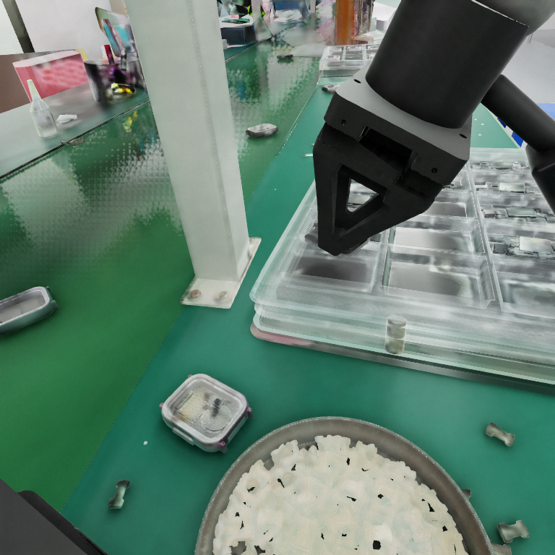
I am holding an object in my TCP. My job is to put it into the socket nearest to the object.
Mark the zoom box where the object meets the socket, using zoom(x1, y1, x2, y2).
zoom(210, 150, 400, 340)
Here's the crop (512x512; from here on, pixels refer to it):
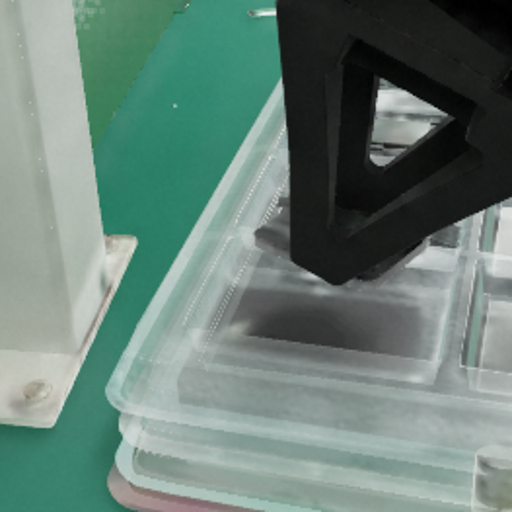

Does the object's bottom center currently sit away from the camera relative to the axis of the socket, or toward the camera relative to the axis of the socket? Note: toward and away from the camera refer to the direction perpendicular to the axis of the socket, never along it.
away

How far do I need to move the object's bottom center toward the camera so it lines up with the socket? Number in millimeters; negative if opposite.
8.4

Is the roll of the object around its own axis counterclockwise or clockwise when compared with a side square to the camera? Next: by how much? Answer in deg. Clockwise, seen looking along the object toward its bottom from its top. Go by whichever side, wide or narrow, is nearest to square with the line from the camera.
33° clockwise

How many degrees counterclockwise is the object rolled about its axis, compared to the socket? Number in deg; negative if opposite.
-24
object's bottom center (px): [339, 244]
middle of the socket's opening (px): [326, 292]
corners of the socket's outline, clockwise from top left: [233, 234], [460, 259], [440, 362], [185, 327]
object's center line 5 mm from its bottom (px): [340, 228]
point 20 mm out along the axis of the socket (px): [328, 226]
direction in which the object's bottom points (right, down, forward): [0.05, 0.79, 0.61]
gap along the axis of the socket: 9.5 mm
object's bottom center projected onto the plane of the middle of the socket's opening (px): [339, 274]
